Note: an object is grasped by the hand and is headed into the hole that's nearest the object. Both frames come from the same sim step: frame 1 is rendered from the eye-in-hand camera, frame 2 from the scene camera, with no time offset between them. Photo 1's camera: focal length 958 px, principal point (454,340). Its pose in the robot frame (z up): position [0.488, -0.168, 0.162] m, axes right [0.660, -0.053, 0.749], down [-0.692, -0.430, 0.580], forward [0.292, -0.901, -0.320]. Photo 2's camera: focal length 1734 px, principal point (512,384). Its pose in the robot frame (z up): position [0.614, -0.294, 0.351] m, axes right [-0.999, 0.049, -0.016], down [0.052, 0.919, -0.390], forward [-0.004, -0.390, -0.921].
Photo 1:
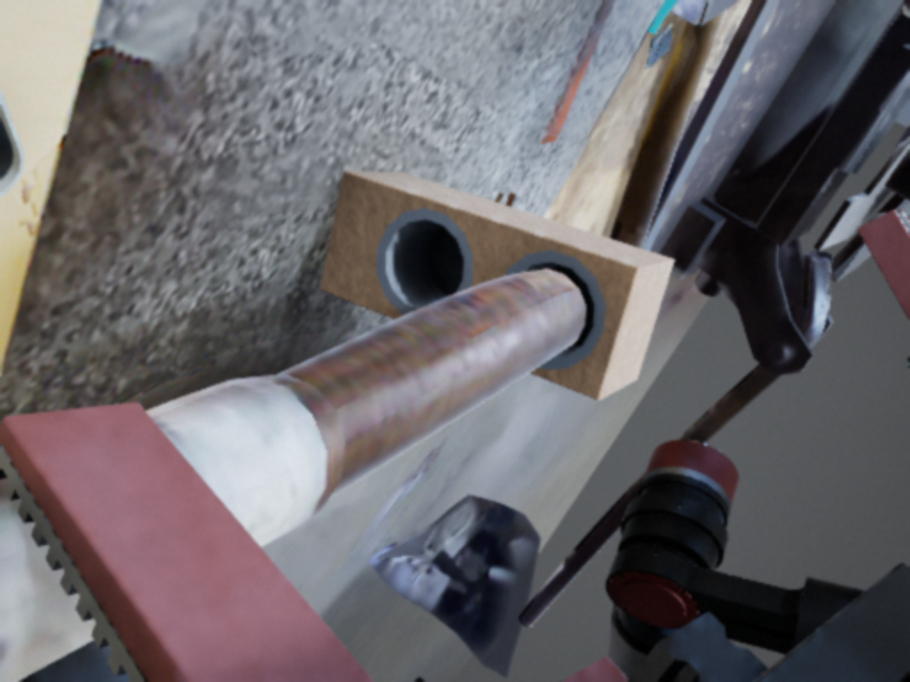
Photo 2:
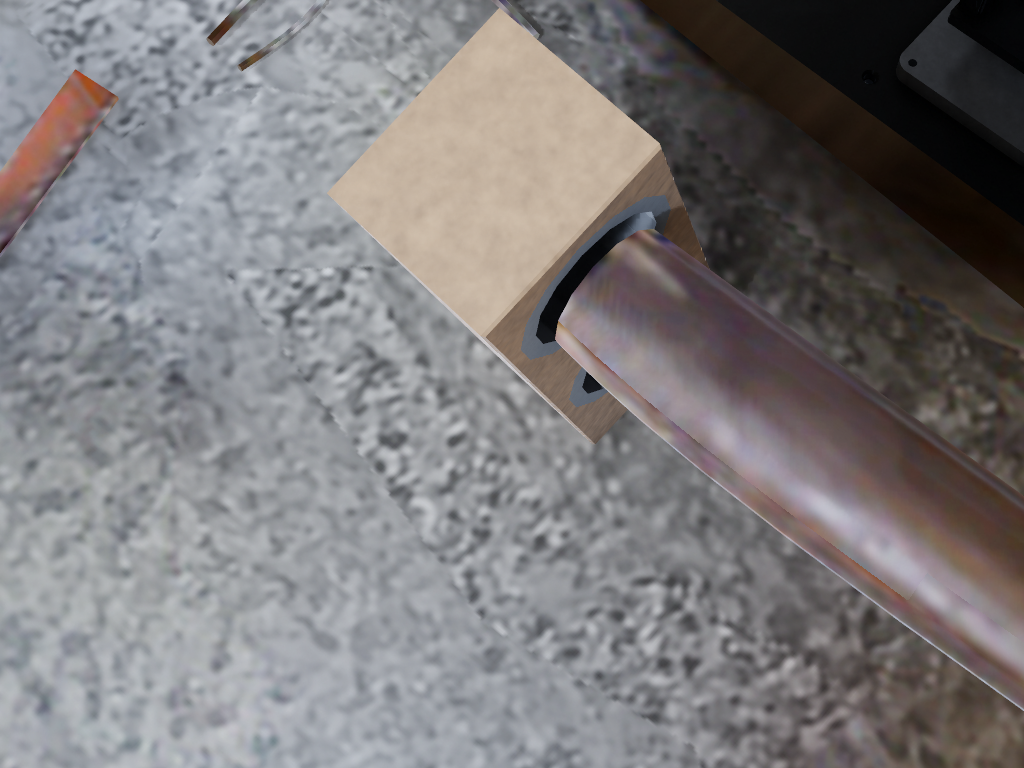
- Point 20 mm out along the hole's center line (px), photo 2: (682,354)
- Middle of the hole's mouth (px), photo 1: (548,310)
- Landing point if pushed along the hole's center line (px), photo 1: (549,310)
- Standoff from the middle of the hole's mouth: 2 mm
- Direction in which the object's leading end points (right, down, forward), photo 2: [-0.73, -0.60, 0.33]
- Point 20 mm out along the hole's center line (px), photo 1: (520,318)
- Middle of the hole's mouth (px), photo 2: (596,278)
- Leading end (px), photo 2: (605,287)
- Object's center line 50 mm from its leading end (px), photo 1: (472,346)
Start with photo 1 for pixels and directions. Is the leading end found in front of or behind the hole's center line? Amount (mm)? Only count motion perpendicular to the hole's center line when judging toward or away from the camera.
0 mm
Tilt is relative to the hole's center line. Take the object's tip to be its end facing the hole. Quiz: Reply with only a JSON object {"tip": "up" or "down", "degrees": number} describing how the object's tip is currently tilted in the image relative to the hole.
{"tip": "up", "degrees": 4.0}
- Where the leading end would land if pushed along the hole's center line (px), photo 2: (596,279)
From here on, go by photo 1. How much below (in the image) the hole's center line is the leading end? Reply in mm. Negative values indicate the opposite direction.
0
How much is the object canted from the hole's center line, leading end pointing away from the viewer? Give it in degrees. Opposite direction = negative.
0.2
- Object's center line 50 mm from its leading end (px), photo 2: (837,468)
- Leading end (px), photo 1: (546,311)
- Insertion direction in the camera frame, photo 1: [0.48, -0.14, 0.87]
